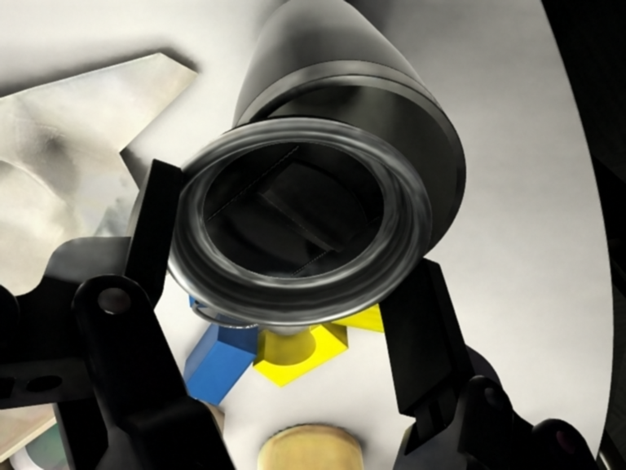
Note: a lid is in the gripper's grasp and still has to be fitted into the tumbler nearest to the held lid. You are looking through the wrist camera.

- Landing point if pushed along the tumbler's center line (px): [293, 196]
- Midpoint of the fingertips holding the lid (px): [293, 221]
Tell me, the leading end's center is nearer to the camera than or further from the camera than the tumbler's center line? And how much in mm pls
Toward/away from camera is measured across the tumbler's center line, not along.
Nearer, 1.9 mm
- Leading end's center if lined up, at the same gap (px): [349, 212]
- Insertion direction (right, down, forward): [-0.06, -0.57, 0.82]
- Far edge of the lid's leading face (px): [308, 289]
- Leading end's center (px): [294, 214]
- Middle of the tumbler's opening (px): [345, 195]
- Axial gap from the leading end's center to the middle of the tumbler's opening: 9.5 mm
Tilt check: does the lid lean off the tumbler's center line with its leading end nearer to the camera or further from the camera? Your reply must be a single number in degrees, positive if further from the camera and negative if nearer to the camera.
-9
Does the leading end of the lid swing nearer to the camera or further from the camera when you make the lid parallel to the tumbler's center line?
Further
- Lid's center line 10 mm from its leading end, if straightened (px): [295, 235]
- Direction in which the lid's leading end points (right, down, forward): [-0.07, -0.69, 0.72]
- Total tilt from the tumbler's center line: 9°
